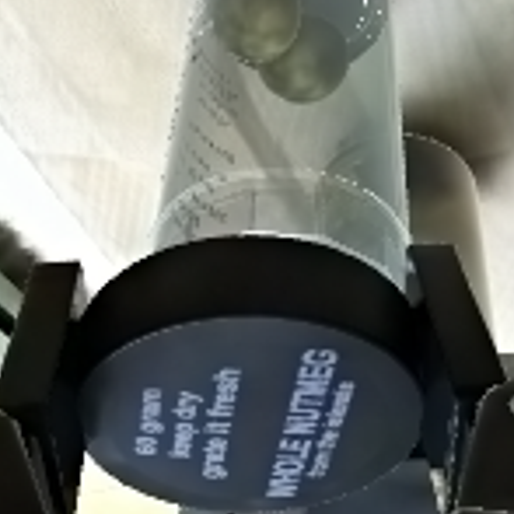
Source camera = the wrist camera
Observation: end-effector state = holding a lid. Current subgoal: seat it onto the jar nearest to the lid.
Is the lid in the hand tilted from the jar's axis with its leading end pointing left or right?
Left

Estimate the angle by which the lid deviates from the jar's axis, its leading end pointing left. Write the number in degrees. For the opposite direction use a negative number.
4

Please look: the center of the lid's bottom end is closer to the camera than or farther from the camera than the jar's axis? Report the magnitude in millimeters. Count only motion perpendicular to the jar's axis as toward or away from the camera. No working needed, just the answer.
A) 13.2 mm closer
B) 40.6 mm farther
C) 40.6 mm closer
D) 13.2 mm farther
A

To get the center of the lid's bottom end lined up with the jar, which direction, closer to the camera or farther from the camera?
Farther

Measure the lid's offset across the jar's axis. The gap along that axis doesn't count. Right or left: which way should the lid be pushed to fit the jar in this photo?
It should be pushed to the right.

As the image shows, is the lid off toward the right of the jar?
No

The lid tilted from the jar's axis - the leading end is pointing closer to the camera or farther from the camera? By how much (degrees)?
Closer, 1°
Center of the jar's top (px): [278, 324]
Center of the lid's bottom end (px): [248, 352]
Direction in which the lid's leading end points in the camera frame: [-0.03, -0.76, 0.65]
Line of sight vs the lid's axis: 53°

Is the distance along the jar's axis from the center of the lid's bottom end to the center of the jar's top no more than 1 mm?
No
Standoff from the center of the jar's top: 16.4 mm
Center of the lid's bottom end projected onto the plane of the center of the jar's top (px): [253, 269]
